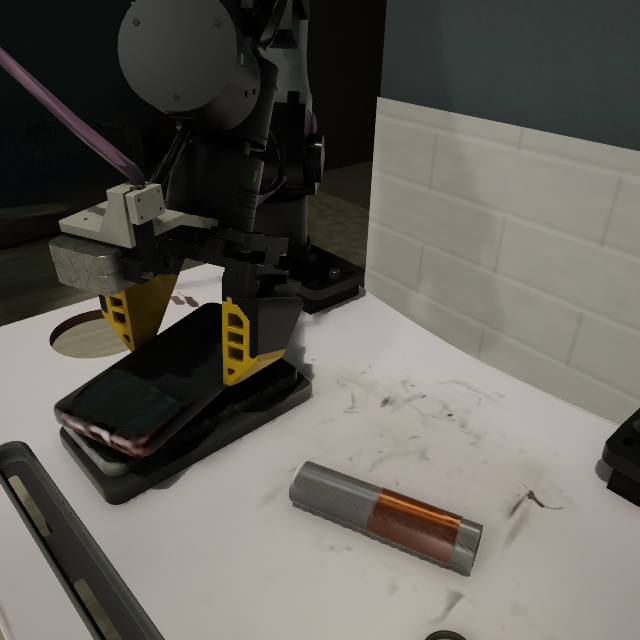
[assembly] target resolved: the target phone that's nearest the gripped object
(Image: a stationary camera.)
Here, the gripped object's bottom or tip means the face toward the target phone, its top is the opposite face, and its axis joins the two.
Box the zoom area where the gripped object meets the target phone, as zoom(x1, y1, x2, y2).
zoom(0, 240, 390, 630)
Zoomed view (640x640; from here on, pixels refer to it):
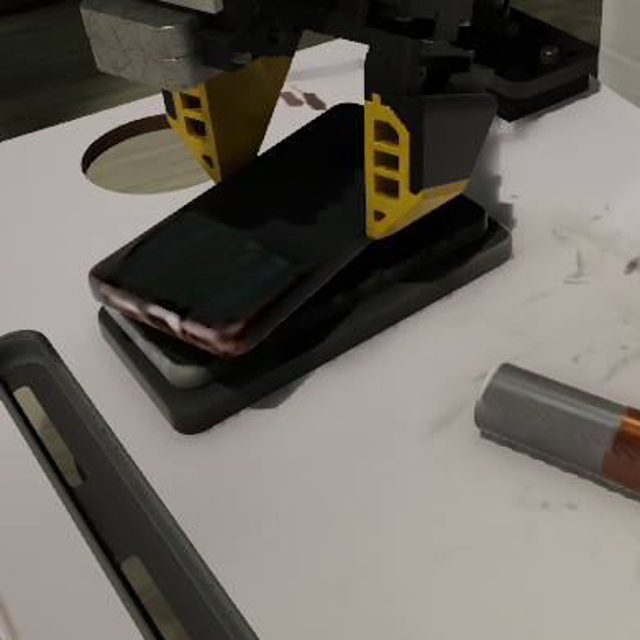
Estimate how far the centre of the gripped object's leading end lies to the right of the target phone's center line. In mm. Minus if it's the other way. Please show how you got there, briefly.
Bottom at [300, 216], target phone at [305, 246]
Gap along the axis ≈ 15.4 mm
Pushed straight on, it lands at [304, 246]
Its miss has a component of 1.6 px to the left
Scale that way ≈ 2.46 px/mm
Offset = 1.6 / 2.46 = 0.7 mm
Answer: -0.7
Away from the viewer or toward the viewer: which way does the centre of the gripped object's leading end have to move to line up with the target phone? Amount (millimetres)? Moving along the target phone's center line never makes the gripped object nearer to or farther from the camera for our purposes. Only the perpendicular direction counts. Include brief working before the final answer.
Bottom at [300, 216], target phone at [305, 246]
Gap along the axis ≈ 15.4 mm
Pushed straight on, it lands at [304, 246]
Its miss has a component of 0.5 px toward the viewer
Scale that way ≈ 1.42 px/mm
Offset = 0.5 / 1.42 = 0.4 mm
Answer: away, 0.4 mm
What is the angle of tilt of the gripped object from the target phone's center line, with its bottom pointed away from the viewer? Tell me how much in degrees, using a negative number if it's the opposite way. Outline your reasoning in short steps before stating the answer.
If it were straight, the gripped object would be seen about 55° from end-on
It's seen about 56° from end-on
Its top leans 56 - 55 = 1° away from the viewer, so its bottom points toward the viewer
Answer: -1
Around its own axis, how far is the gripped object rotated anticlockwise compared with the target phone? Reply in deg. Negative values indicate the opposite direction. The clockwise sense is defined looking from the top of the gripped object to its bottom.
19
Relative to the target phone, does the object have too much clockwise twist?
No.
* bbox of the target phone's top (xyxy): [92, 151, 494, 379]
